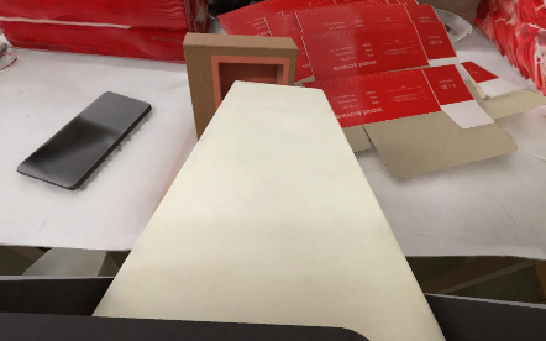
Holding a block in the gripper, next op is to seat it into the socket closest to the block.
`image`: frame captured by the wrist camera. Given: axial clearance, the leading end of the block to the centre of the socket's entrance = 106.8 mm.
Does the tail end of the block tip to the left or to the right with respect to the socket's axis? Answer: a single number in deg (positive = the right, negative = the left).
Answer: -8

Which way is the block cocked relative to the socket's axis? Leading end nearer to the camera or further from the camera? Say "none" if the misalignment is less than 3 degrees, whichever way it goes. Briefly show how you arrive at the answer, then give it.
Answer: Leading end at (274,129)
50 mm back along its center line: (273,155)
If it were straight, that would be at (284,163)
The difference has a component of 9.3 px nearer to the camera
At about 0.95 px/mm, that's 9.3 / 0.95 = 9.8 mm
Its tail end leans asin(9.8 / 50) = 11° that way, so its leading end points further from the camera
Answer: Further

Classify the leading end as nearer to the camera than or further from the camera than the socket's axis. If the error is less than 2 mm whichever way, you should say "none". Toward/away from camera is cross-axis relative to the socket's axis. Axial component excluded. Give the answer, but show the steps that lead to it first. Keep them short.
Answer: Leading end at (274,129), socket at (251,97)
Gap along the axis ≈ 106.8 mm
Pushed straight in, it lands at (262,82)
Its miss has a component of 12.0 px nearer to the camera
Scale that way ≈ 0.76 px/mm
Offset = 12.0 / 0.76 = 15.8 mm
Answer: Nearer

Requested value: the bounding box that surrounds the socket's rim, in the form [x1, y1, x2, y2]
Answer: [217, 62, 283, 126]

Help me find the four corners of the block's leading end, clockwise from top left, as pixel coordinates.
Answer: (234,79), (322,88), (307,170), (234,163)

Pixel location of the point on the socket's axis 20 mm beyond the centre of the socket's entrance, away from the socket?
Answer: (252,104)

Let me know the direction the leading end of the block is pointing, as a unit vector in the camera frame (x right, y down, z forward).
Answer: [0.01, -0.55, 0.83]
